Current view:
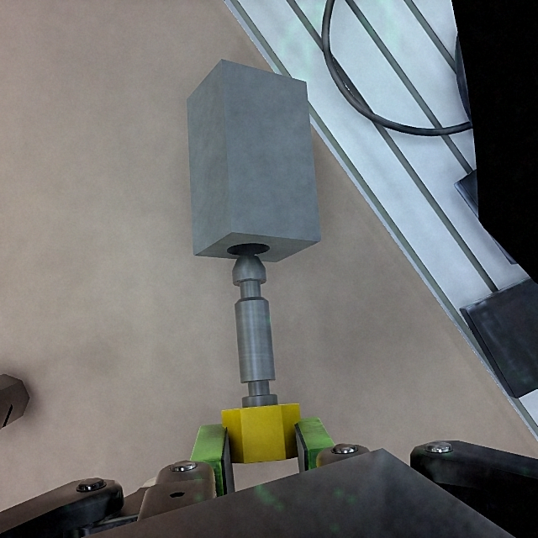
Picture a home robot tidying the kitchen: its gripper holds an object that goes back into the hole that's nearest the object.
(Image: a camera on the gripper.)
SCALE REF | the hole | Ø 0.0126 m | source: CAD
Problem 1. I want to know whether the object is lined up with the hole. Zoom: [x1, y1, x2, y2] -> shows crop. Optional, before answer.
[170, 200, 370, 400]
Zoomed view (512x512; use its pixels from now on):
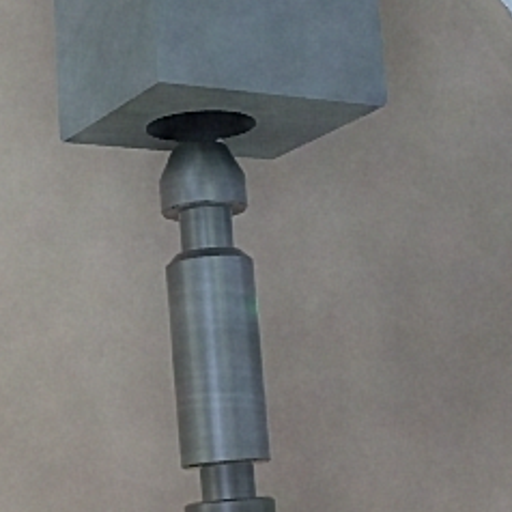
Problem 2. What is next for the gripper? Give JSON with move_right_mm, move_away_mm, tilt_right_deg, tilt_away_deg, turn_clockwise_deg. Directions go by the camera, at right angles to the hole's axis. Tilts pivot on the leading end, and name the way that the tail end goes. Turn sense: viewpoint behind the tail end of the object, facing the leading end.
{"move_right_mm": 0.3, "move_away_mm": -2.5, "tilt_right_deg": -1, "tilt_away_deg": -1, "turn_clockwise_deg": 0}
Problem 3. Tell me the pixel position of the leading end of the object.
(199, 146)
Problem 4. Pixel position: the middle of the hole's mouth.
(200, 126)
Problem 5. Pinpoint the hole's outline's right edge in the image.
(256, 122)
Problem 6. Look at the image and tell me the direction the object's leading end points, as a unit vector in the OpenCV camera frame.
[-0.09, -0.97, 0.23]
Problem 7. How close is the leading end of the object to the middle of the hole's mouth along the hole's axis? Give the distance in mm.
2 mm
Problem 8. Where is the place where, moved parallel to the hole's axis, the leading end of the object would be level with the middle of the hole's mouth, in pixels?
(198, 132)
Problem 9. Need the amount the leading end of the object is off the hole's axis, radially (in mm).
2
